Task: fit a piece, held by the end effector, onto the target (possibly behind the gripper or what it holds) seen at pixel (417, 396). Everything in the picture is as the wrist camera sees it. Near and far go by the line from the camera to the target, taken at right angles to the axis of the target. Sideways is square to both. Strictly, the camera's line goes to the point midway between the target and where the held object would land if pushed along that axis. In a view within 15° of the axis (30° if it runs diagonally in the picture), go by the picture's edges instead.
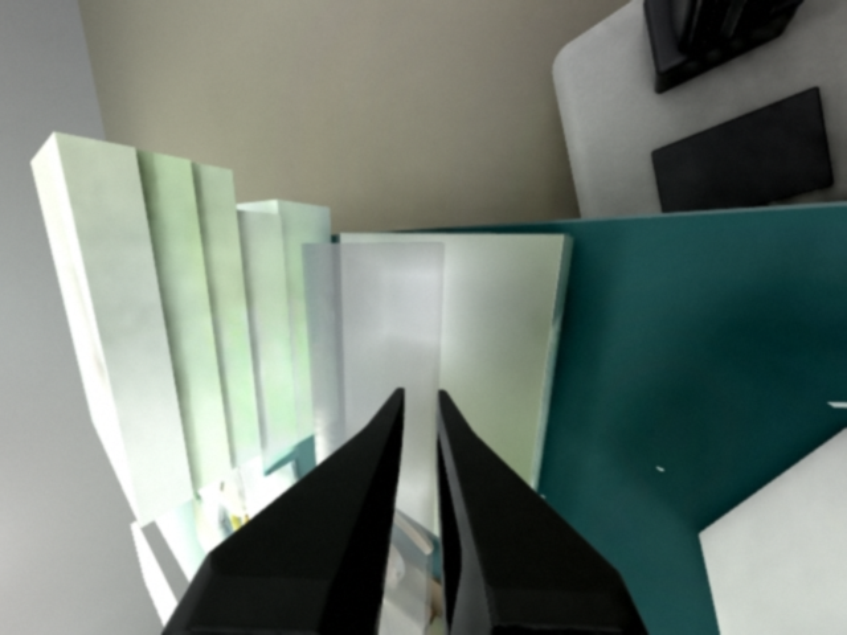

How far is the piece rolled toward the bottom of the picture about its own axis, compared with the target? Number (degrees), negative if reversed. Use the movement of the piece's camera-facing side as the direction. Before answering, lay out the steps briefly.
Across its leading end, its midline runs from (343, 243) to (356, 578)
Matched to the target, that would run from (344, 243) to (355, 577)
So it's rolled about 1° toward the top of the picture
=> -1
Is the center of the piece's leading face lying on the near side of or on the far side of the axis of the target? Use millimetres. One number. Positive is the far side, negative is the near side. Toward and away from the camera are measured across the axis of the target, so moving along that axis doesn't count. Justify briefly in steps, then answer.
Leading end at (351, 435), target at (417, 396)
Gap along the axis ≈ 53.2 mm
Pushed straight on, it lands at (404, 401)
Its miss has a component of 13.5 px to the far side
Scale that way ≈ 0.93 px/mm
Offset = 13.5 / 0.93 = 14.5 mm
=> 14.5
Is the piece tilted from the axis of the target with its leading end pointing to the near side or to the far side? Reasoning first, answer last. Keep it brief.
Leading end at (351, 435)
10 mm back along its center line: (335, 440)
If it were straight, that would be at (338, 443)
The difference has a component of 2.3 px to the far side
At about 0.89 px/mm, that's 2.3 / 0.89 = 2.6 mm
Its rear end leans asin(2.6 / 10) = 15° that way, so its leading end points to the near side
=> near side
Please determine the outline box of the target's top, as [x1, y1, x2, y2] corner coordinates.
[336, 231, 569, 597]
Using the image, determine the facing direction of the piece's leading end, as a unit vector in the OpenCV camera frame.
[0.83, -0.11, 0.55]
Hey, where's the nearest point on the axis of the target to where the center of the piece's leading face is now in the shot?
(363, 430)
